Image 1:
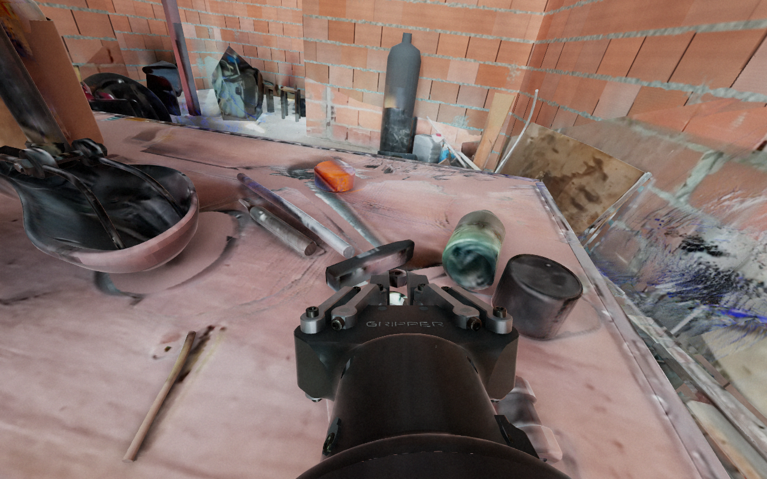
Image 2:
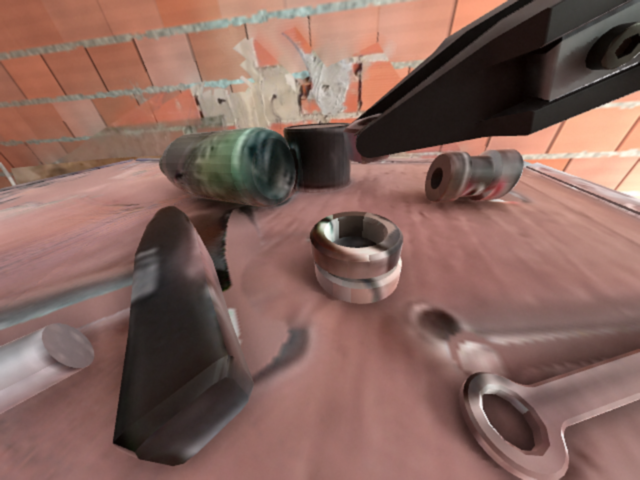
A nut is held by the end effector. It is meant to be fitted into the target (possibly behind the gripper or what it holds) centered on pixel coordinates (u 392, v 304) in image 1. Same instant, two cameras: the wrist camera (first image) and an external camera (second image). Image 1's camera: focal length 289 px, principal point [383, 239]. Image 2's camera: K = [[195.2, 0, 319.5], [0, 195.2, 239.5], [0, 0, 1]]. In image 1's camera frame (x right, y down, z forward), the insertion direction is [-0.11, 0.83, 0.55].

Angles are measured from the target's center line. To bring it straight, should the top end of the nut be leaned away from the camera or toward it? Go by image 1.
Lean it 11 degrees toward the camera.
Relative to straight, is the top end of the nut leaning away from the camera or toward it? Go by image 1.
It leans 11 degrees away from the camera.
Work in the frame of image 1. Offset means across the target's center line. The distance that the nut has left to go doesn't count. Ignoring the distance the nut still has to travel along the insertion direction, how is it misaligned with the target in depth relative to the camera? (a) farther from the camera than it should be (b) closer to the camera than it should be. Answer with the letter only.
b
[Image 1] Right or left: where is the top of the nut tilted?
left
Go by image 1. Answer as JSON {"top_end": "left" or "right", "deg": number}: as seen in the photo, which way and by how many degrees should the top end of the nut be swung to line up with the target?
{"top_end": "right", "deg": 9}
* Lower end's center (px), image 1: [396, 283]
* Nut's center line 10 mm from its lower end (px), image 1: [397, 272]
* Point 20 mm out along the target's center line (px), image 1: [395, 287]
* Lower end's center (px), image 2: [372, 154]
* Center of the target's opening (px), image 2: [354, 229]
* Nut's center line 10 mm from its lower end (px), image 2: [368, 121]
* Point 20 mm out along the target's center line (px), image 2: [357, 181]
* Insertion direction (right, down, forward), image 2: [0.06, 0.83, 0.56]
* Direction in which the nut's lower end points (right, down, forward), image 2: [0.28, 0.74, 0.62]
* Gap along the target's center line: 28.9 mm
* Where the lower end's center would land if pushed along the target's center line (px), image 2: [366, 230]
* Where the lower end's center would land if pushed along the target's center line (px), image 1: [392, 308]
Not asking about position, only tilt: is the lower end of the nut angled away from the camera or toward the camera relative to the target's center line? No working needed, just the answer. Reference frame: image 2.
Away
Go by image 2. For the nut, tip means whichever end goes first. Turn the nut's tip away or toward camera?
toward
